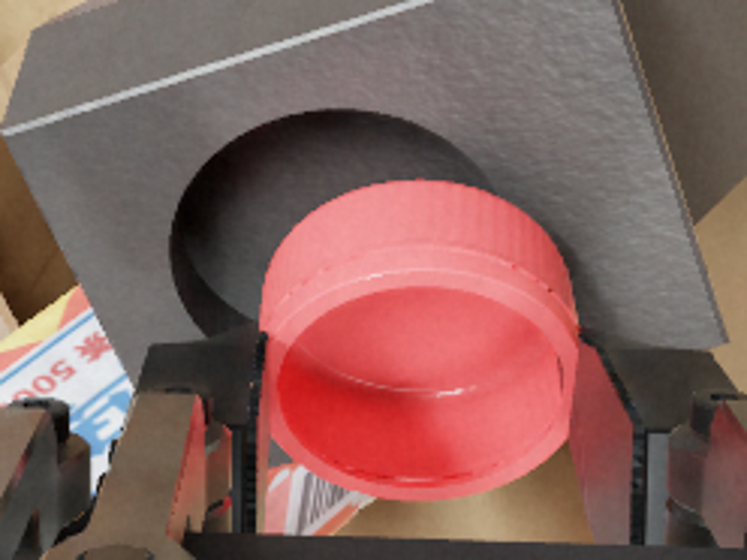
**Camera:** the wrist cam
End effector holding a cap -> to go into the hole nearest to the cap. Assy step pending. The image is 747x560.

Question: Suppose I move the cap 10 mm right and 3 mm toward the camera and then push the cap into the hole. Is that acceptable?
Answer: No. That move goes the wrong way. Tilt the cap's rear end 7° toward the camera, pivoting on its leading end. Move the cap 10 mm left and 3 mm toward the camera. Then guide it straight in.
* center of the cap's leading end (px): (415, 288)
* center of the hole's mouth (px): (339, 255)
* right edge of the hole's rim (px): (510, 250)
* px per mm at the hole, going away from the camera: 6.4
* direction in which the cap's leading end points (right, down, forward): [0.02, -0.56, 0.83]
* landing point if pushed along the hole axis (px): (414, 271)
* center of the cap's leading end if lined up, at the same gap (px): (339, 272)
